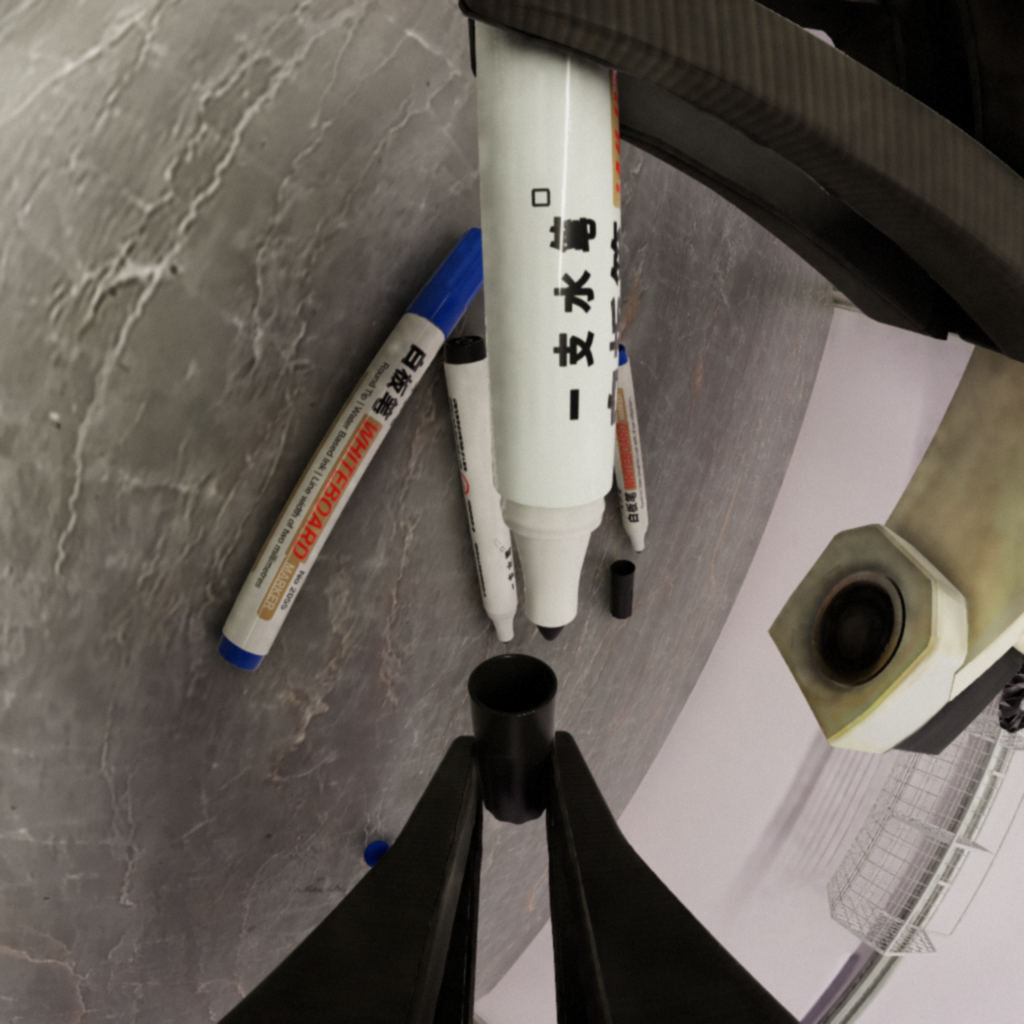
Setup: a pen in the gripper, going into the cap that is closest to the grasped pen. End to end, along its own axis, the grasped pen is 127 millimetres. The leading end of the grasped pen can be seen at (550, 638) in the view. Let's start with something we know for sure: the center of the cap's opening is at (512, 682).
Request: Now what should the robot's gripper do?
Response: Shift the pen 5.6 mm to the left and 3.1 mm further from the camera. Then push it straight in.
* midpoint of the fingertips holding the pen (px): (501, 3)
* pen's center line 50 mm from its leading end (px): (551, 244)
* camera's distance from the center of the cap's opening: 8.3 cm
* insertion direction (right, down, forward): [0.03, 0.90, 0.44]
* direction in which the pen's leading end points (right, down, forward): [0.03, 0.89, 0.46]
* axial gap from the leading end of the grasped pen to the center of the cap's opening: 11.5 mm
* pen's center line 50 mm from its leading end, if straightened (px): (551, 245)
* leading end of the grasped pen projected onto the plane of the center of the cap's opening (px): (548, 695)
